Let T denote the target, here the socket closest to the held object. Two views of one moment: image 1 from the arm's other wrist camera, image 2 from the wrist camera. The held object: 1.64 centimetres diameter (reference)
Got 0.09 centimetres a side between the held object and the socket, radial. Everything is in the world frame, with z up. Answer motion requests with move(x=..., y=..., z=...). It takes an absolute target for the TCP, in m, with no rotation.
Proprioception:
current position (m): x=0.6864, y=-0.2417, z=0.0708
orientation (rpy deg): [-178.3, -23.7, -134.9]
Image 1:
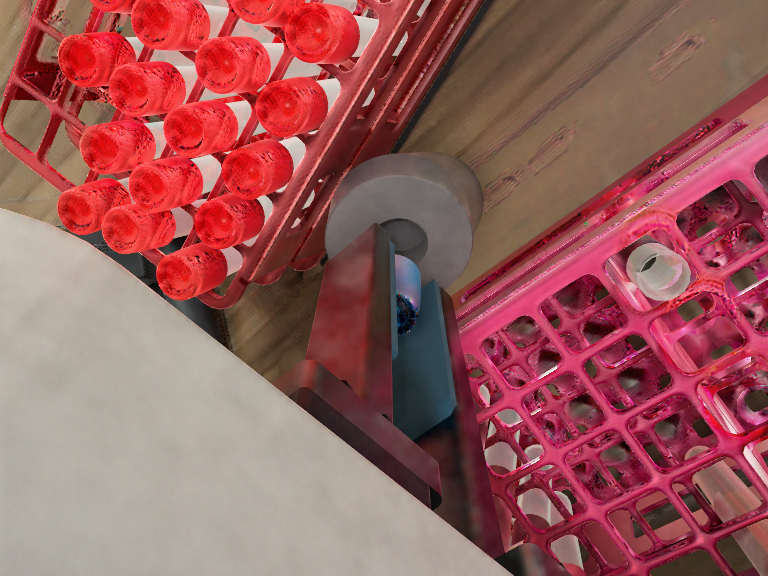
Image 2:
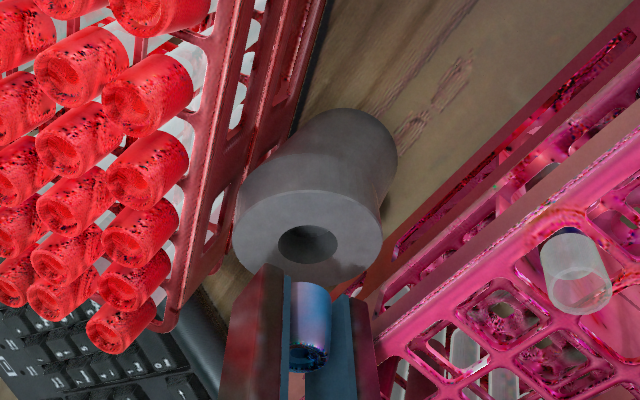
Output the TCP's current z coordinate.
0.0708 m

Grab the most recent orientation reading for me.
[-178.3, -23.7, -134.9]
